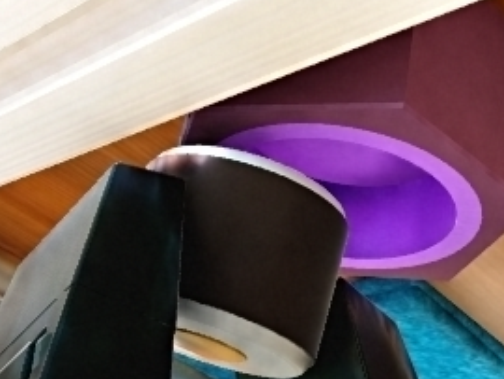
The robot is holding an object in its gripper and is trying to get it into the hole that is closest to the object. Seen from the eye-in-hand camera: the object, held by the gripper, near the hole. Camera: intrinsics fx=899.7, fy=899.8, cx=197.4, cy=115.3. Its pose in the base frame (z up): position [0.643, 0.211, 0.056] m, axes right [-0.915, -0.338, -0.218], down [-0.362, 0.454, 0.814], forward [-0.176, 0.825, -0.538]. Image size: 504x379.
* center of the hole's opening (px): (334, 204)
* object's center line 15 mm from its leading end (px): (220, 280)
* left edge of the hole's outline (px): (218, 181)
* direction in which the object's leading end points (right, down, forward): [0.31, -0.86, 0.40]
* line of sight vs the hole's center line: 61°
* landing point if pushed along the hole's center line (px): (254, 167)
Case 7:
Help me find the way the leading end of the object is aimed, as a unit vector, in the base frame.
[-0.04, -0.16, -0.99]
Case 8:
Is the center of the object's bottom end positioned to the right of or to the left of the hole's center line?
left
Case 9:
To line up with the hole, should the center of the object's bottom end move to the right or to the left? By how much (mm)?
right, 13.4 mm
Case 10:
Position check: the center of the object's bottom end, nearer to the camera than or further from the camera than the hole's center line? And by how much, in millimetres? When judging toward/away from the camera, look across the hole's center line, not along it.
nearer, 6.9 mm
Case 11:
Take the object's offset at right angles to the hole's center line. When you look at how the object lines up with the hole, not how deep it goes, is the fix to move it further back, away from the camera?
Yes
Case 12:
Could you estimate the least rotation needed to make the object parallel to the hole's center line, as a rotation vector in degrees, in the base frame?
[9, -2, 0]
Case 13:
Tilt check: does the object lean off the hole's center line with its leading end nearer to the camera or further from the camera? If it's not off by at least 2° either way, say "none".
nearer
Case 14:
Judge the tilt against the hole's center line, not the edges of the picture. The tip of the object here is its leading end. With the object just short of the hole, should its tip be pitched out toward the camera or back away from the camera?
Back away from the camera
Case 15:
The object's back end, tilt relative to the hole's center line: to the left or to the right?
left
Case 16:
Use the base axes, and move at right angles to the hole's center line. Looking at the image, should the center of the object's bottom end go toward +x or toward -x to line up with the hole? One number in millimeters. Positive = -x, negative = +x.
14.9
